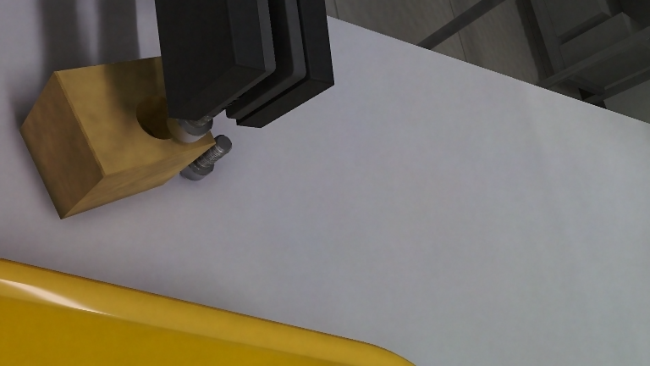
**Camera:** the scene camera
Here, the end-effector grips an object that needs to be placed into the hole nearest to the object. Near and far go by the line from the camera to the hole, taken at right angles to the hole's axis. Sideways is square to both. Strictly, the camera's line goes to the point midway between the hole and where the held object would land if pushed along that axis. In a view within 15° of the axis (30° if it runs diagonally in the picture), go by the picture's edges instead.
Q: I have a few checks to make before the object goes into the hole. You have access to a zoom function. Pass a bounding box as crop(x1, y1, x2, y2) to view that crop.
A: crop(90, 40, 260, 210)
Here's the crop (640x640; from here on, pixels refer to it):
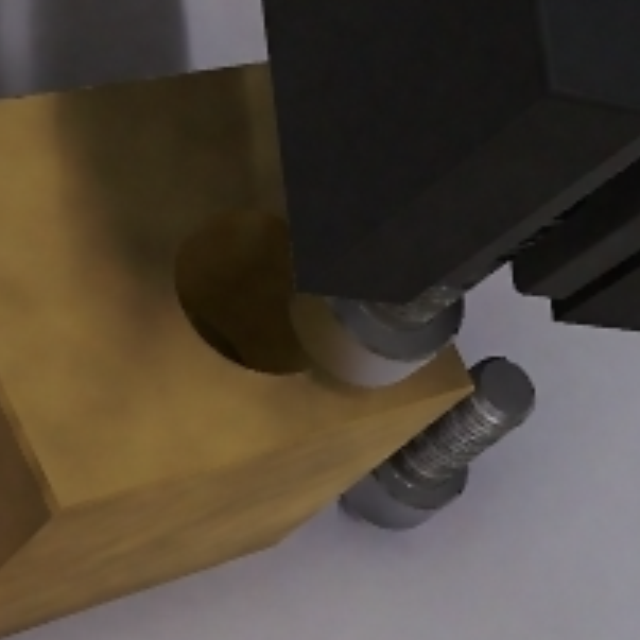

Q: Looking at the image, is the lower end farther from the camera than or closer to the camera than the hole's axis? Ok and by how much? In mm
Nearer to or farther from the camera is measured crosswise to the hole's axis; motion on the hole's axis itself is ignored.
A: Farther, 2.0 mm

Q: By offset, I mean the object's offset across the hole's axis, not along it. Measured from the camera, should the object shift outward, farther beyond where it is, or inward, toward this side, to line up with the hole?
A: Inward

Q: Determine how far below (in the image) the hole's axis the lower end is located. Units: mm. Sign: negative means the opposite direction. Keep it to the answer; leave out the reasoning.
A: 5.4

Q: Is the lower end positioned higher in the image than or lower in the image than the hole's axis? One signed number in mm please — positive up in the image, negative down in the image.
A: -5.4

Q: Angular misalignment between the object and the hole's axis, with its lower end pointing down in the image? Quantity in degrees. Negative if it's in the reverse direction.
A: -2

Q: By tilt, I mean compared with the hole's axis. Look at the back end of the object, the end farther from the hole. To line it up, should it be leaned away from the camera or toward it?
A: Away

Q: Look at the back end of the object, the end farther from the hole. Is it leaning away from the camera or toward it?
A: Toward it

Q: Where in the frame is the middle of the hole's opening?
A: [262, 291]

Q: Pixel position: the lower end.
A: [355, 318]

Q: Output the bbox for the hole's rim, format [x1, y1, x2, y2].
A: [173, 209, 347, 374]

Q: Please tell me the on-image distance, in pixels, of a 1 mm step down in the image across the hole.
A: 15.8

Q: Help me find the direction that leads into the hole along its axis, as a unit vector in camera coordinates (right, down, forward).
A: [-0.63, 0.33, 0.70]

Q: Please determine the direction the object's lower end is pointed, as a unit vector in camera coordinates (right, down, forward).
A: [-0.63, 0.27, 0.73]

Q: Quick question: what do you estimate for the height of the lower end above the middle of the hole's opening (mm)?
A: 2.4 mm

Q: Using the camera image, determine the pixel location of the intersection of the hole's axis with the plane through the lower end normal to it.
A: [278, 275]

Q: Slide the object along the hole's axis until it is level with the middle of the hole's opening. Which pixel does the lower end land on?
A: [339, 332]
